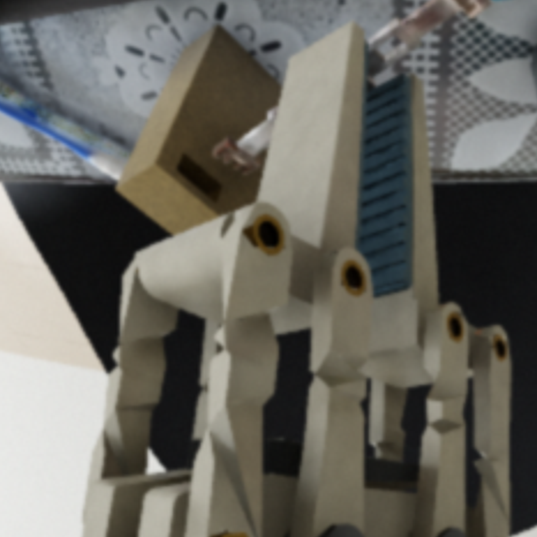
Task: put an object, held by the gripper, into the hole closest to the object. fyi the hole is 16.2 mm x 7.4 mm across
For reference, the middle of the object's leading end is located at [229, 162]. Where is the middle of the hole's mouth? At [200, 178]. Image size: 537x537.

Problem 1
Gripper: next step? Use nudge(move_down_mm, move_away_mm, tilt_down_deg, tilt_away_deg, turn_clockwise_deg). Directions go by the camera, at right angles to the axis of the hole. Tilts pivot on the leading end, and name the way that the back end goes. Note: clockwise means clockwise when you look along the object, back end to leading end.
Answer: nudge(-0.2, -0.9, 5, -3, 13)
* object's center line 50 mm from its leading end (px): [369, 60]
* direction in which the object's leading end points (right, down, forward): [-0.73, 0.51, 0.46]
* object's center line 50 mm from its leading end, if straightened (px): [376, 78]
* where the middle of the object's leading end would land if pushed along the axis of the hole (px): [202, 177]
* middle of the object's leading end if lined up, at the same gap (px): [227, 162]
